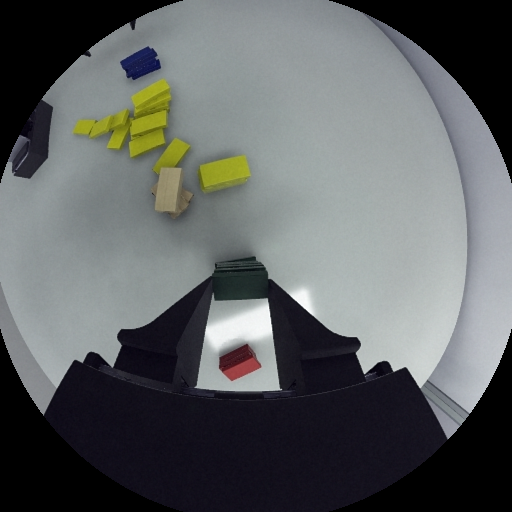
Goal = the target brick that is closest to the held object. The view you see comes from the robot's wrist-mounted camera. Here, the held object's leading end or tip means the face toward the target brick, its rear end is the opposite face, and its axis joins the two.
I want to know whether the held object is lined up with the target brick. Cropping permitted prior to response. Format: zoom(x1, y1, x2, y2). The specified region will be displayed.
zoom(180, 230, 280, 330)
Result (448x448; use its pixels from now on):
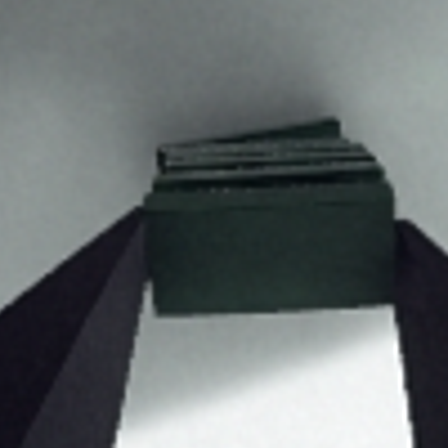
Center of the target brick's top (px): [270, 231]
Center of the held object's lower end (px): [271, 241]
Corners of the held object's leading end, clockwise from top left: [144, 192], [391, 180], [391, 285], [160, 296]
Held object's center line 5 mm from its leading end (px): [270, 256]
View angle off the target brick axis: 18°
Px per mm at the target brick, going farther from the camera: 5.2
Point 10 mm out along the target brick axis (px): [275, 249]
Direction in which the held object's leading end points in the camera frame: [-0.06, -0.36, 0.93]
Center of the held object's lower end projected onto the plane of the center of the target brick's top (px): [267, 229]

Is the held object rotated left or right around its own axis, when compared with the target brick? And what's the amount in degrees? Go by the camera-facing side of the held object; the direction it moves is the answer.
1° left

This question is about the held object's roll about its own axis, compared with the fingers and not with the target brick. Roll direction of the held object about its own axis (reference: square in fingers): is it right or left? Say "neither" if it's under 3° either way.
Left

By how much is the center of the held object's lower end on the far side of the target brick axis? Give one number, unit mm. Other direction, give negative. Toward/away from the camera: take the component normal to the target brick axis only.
-0.6

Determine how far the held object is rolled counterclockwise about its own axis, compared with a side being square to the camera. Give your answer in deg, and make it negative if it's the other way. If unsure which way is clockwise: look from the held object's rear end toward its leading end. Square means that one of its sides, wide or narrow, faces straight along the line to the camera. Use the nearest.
+5
